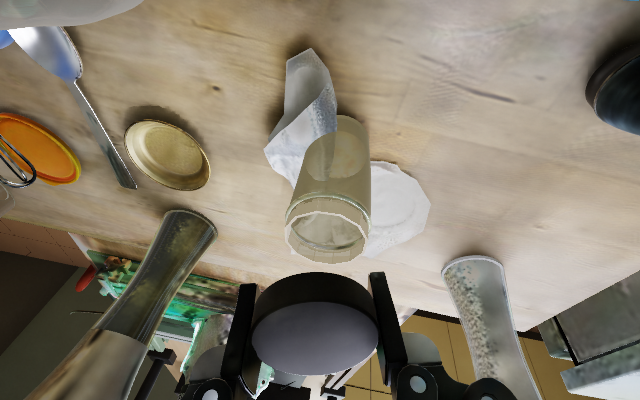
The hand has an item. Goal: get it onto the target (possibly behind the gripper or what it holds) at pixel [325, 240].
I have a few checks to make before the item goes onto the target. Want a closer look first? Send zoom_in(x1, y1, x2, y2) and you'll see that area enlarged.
zoom_in(210, 150, 440, 380)
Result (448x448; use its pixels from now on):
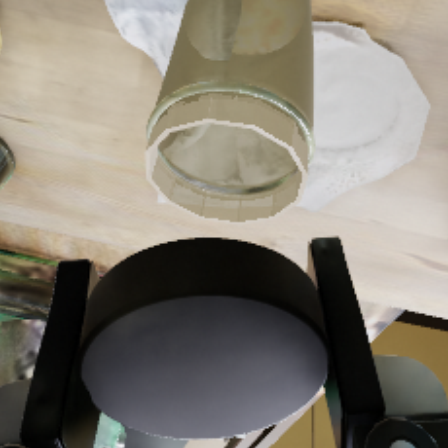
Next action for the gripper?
Swing the item's tail end 8° left and 13° away from the camera, pivoting on its leading end. Then guide it straight on.
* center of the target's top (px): (224, 177)
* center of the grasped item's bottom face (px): (204, 317)
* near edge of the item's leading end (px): (213, 233)
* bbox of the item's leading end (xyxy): [86, 234, 319, 384]
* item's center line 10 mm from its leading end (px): (205, 360)
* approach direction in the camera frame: [0.14, -0.68, 0.72]
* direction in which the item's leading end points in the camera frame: [-0.03, -0.52, 0.85]
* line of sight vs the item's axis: 54°
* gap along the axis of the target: 39.3 mm
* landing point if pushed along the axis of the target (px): (226, 176)
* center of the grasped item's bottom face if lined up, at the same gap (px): (202, 318)
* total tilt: 16°
